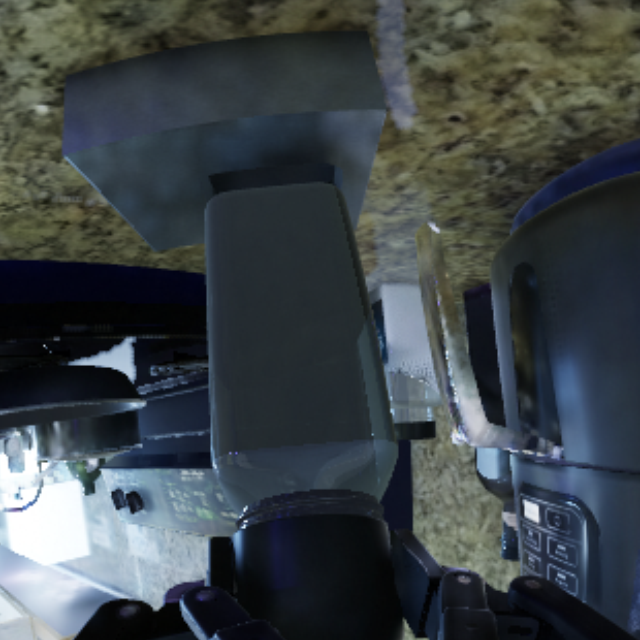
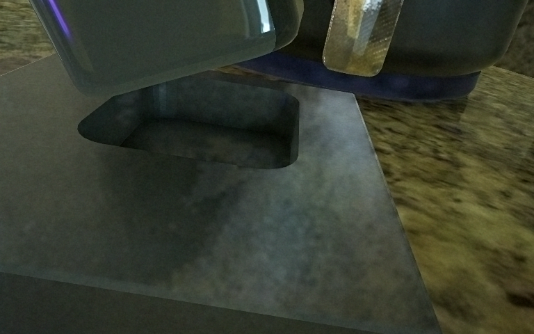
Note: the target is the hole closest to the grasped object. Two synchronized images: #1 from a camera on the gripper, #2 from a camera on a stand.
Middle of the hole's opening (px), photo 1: (274, 196)
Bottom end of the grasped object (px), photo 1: (278, 229)
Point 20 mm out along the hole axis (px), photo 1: (278, 235)
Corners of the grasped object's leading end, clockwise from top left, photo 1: (205, 192), (341, 179), (337, 263), (225, 274)
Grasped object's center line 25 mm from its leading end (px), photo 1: (283, 269)
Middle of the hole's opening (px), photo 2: (206, 110)
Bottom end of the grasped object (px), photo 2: (210, 55)
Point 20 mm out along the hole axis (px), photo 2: (210, 44)
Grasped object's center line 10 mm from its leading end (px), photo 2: (197, 19)
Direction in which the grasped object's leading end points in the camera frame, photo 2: [0.27, 0.85, 0.44]
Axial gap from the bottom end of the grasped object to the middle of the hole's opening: 17 mm
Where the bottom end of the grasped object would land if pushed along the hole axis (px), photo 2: (207, 110)
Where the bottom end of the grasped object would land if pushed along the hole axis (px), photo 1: (274, 196)
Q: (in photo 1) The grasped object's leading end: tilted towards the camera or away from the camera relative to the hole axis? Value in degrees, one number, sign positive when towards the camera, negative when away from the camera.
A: -24.0
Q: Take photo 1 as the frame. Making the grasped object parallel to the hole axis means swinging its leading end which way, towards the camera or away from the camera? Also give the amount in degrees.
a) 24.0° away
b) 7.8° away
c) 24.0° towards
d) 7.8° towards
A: c
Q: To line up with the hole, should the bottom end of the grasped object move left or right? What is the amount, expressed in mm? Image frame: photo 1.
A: 0 mm
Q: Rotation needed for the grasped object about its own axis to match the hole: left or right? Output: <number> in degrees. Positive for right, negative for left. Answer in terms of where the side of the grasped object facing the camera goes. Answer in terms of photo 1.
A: -1.6
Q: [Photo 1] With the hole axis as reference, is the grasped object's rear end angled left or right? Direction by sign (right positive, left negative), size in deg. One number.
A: +1.3
